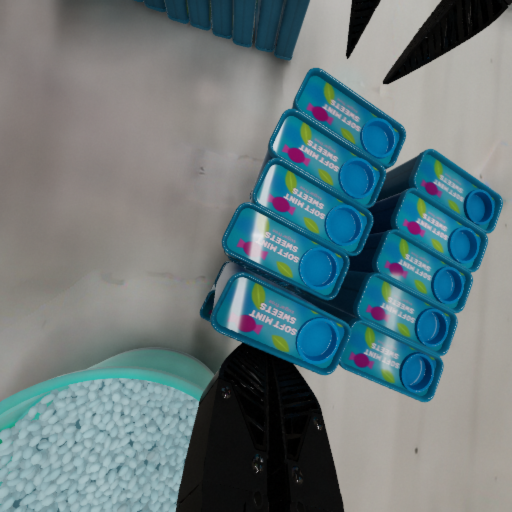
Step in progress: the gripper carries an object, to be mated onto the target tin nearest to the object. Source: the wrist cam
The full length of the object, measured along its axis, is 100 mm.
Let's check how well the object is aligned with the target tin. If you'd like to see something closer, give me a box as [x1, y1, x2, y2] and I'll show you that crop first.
[170, 230, 300, 360]
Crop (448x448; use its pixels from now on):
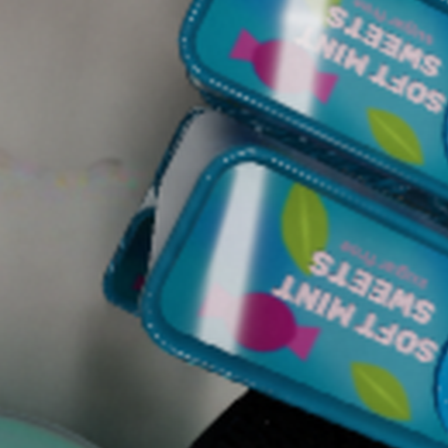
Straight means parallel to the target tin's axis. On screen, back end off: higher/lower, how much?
Lower, 3°
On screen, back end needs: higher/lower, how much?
Higher, 3°
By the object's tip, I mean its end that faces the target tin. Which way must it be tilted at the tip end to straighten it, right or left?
right
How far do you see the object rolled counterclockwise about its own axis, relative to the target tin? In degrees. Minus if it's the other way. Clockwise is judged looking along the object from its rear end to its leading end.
-1
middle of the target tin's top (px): (280, 200)
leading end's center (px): (291, 205)
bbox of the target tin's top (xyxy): [142, 98, 409, 298]
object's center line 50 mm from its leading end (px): (329, 249)
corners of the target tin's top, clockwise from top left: (190, 98), (409, 203), (366, 298), (142, 197)
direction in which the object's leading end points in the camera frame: [-0.19, -0.03, 0.98]
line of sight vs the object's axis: 17°
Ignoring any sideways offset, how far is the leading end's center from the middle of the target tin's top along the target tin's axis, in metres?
Can't tell exactly from nearly end-on: about 0.0020 to 0.0240 m. A look from the side would help.
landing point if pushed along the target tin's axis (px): (287, 200)
